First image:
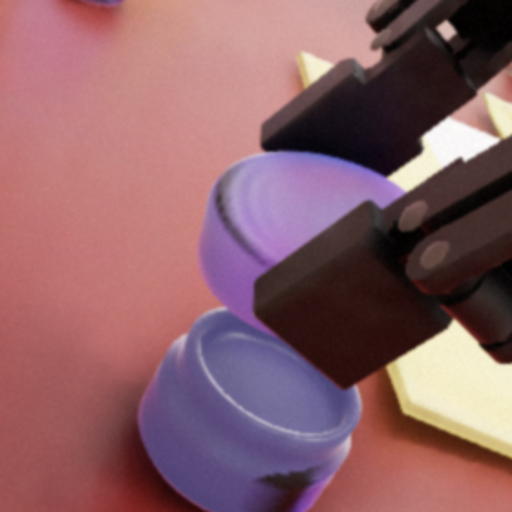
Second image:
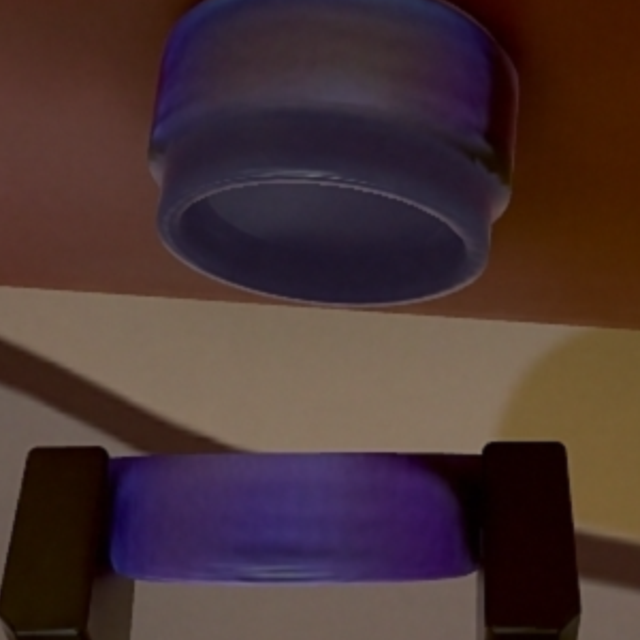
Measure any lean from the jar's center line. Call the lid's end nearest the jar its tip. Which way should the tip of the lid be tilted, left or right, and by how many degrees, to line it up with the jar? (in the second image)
Right, 7 degrees
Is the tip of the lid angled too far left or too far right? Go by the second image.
Too far left
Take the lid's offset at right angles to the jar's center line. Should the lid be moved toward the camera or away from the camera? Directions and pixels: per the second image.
toward the camera
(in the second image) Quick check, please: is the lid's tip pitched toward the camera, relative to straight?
Yes
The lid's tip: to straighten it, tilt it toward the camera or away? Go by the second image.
Away, by 13°.
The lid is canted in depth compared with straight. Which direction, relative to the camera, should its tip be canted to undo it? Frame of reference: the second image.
Away from the camera
